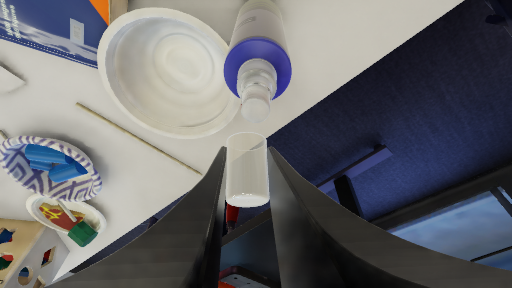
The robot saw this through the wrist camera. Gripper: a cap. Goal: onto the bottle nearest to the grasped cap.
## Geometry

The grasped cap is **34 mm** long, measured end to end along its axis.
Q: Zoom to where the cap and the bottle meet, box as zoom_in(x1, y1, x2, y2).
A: zoom_in(160, 50, 330, 220)
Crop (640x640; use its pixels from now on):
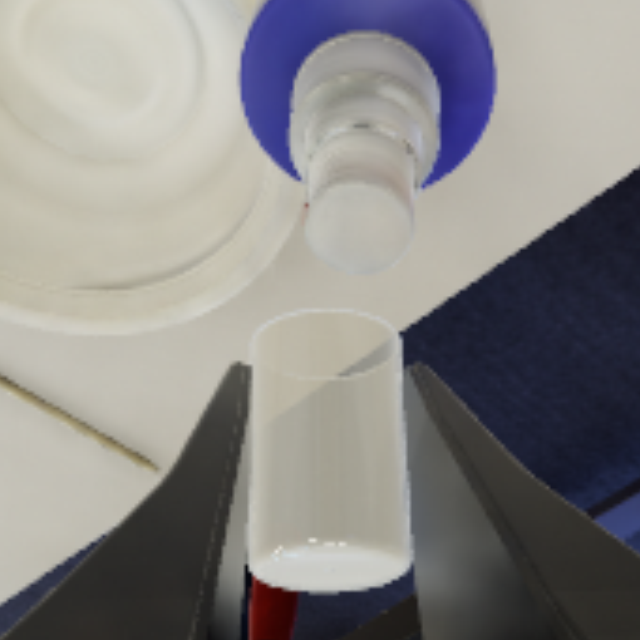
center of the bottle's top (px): (359, 232)
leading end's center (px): (325, 346)
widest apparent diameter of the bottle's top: 110 px
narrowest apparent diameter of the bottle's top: 93 px
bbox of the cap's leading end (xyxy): [250, 307, 400, 379]
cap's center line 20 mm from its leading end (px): (328, 473)
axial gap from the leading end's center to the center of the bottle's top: 18.1 mm
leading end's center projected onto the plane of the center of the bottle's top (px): (331, 274)
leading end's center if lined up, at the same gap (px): (356, 302)

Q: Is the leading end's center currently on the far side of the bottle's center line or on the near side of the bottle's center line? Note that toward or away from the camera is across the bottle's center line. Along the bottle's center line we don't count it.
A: far side

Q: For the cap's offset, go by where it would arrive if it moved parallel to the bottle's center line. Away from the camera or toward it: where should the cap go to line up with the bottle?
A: Toward it

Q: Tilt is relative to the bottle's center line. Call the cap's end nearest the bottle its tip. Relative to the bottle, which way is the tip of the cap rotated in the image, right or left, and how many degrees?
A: Left, 4 degrees

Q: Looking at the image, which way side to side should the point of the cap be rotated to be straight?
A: Right

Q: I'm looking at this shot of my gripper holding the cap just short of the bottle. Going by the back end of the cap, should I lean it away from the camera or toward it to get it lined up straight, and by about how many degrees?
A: Toward the camera, 22°

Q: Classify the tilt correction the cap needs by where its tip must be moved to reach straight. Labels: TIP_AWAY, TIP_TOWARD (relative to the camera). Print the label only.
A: TIP_AWAY
